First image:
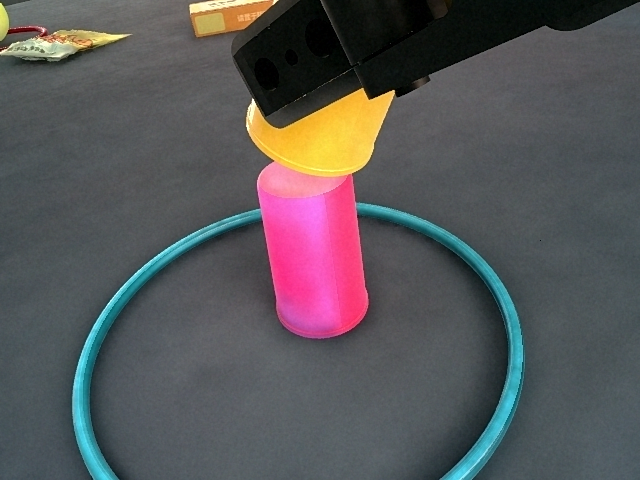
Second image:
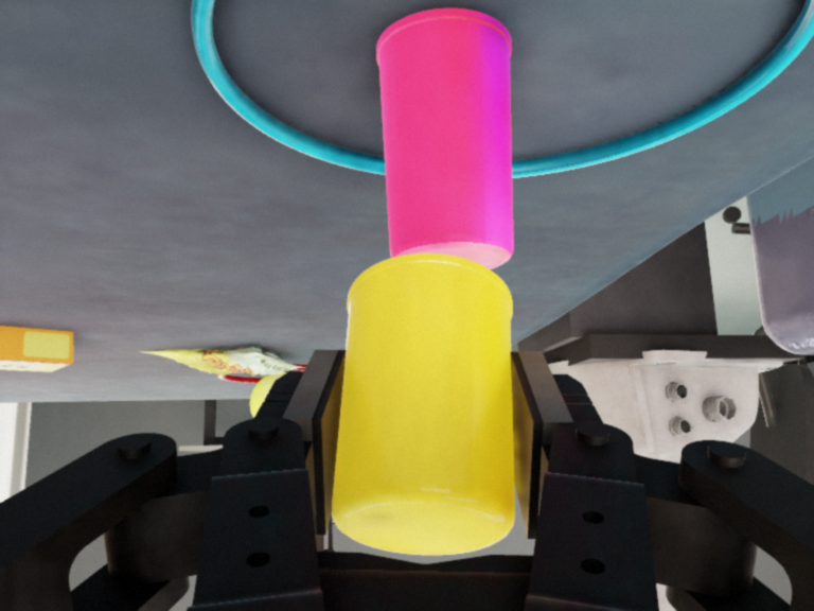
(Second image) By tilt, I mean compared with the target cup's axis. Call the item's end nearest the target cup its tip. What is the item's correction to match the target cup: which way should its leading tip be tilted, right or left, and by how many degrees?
Left, 3 degrees

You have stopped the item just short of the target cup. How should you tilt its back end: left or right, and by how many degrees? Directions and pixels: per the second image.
Right, 3°

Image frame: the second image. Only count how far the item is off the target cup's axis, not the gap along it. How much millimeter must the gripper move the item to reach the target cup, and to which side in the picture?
5 mm to the right

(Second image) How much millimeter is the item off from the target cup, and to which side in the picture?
5 mm to the left

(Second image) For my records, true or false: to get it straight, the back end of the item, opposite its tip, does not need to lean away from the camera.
False

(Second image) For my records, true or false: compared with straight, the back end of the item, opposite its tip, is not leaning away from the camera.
True

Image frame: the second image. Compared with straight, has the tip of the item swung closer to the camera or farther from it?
farther
